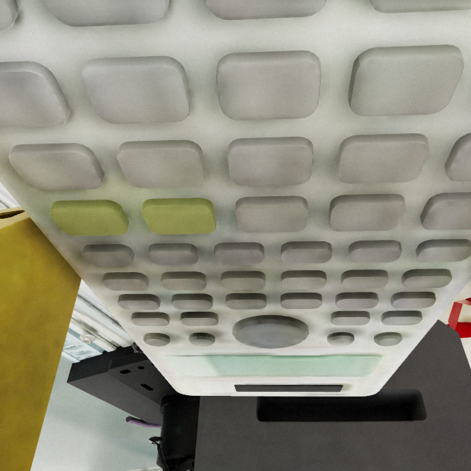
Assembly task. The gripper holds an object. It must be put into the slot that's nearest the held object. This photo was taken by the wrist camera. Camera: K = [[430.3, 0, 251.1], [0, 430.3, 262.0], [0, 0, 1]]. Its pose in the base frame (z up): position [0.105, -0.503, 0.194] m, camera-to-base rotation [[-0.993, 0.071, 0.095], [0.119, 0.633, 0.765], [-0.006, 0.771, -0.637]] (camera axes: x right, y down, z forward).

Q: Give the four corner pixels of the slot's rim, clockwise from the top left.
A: [256, 390], [420, 388], [428, 421], [256, 422]

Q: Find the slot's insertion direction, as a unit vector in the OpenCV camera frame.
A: [0.04, 0.64, 0.77]

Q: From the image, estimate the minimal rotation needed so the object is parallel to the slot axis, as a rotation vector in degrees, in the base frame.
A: [9, -1, -1]

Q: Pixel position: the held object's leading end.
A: [275, 382]

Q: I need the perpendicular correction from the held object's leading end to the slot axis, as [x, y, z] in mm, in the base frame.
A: [-32.2, 2.6, -8.4]

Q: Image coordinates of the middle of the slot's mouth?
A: [339, 405]

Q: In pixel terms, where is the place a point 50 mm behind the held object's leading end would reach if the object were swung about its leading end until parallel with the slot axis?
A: [276, 315]

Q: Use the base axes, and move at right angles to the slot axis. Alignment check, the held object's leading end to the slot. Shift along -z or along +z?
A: -z

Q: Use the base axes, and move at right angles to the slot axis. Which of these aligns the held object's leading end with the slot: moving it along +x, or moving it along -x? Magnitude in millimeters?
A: -x, 32 mm

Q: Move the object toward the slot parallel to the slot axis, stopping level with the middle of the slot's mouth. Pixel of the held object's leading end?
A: [275, 422]

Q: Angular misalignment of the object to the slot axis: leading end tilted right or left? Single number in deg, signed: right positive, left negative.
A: -1

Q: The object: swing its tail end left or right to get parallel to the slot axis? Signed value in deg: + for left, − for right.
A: 1

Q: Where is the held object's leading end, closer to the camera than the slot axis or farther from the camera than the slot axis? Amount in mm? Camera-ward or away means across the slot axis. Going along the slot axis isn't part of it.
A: closer, 16 mm

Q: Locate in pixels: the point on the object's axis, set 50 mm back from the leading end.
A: [274, 339]

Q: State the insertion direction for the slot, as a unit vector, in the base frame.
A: [0.08, 1.00, 0.00]

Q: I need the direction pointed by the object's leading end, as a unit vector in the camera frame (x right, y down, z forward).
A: [0.05, 0.50, 0.86]

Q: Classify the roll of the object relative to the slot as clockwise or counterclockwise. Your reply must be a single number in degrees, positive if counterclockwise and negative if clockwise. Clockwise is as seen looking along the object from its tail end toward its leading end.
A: -1

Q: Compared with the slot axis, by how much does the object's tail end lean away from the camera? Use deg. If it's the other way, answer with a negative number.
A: -9
